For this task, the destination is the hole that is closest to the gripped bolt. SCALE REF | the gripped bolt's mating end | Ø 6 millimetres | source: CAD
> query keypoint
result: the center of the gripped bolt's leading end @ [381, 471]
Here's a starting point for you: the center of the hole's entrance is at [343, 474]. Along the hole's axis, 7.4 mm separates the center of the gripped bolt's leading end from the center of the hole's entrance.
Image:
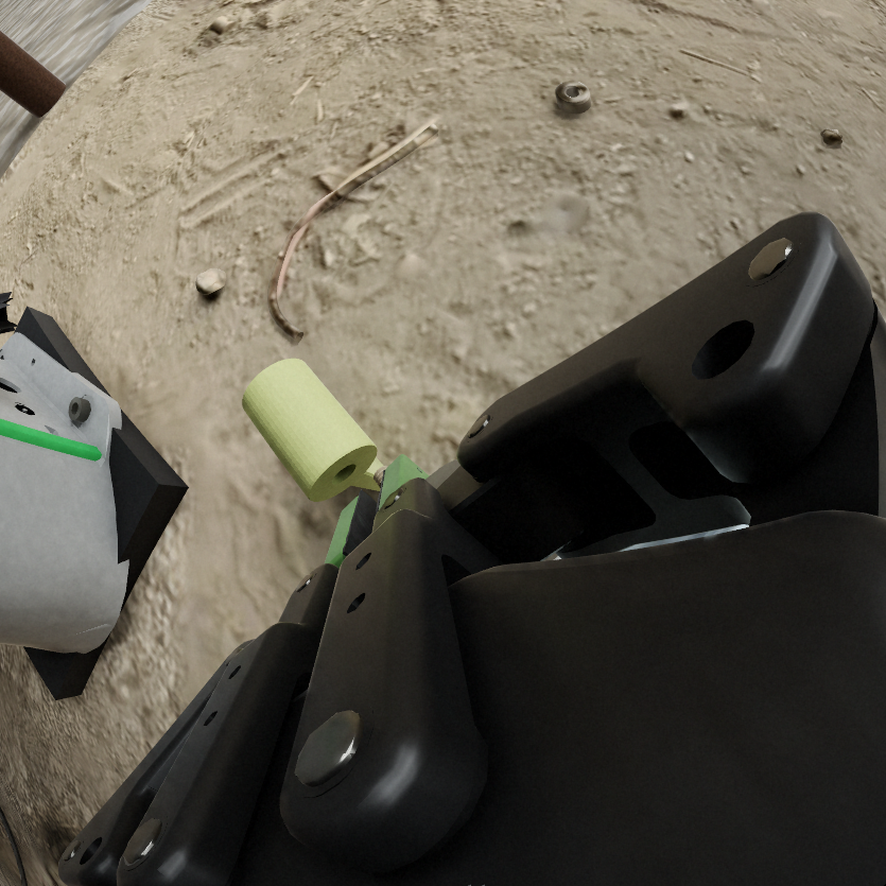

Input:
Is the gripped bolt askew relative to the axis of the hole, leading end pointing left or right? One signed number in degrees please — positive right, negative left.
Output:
4
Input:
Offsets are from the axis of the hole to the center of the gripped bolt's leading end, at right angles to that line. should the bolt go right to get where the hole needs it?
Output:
no
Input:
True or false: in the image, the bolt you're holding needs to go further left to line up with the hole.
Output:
True
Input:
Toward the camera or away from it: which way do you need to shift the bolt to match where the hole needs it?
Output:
Away
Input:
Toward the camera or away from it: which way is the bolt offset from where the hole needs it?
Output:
Toward
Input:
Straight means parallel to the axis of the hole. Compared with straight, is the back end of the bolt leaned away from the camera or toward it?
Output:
Toward the camera
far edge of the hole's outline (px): [347, 477]
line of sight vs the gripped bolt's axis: 62 degrees
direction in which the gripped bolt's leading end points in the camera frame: [-0.54, -0.58, 0.61]
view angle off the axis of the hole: 71 degrees
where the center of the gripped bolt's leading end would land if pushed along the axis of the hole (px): [365, 452]
